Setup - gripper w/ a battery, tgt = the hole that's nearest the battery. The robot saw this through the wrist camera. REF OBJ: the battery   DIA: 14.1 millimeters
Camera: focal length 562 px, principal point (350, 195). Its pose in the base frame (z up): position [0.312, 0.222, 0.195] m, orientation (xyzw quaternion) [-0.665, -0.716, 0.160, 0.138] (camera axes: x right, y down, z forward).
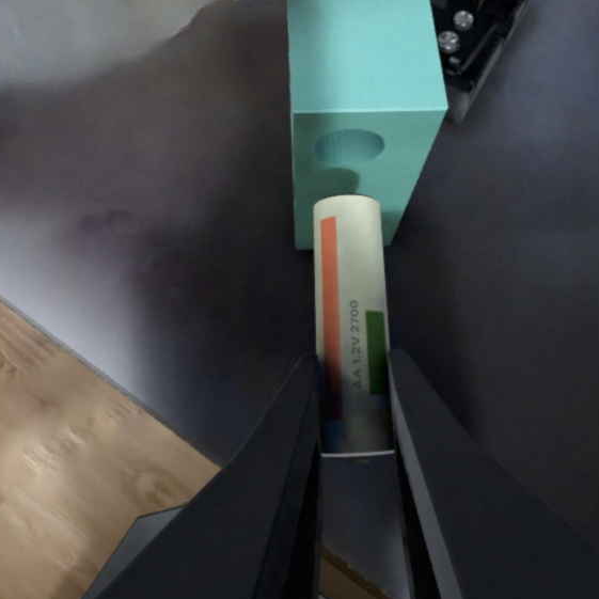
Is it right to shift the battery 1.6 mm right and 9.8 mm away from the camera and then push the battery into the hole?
No. Swing the battery's tail end 3° toward the camera, pivoting on its leading end. Then make that move, and guide it straight in.

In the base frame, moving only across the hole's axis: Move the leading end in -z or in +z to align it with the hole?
-z

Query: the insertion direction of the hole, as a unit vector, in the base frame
[-0.99, -0.15, 0.00]

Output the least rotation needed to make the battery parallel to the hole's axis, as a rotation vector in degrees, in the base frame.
[0, -3, 2]

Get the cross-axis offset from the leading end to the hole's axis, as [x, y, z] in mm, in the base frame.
[-0.3, 1.7, -9.8]

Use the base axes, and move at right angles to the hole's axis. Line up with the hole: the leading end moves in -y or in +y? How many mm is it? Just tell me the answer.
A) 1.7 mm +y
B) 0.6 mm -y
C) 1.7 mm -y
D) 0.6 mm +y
A
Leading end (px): (346, 203)
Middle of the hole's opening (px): (348, 148)
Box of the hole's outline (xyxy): [312, 129, 384, 165]
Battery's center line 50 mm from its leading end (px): (358, 461)
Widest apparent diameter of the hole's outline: 72 px
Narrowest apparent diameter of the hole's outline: 35 px
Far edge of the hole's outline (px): (350, 164)
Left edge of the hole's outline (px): (312, 150)
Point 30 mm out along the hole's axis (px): (358, 266)
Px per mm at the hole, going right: 4.1
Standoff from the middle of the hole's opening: 19.0 mm
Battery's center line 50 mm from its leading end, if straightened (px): (366, 461)
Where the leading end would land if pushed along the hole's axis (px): (340, 127)
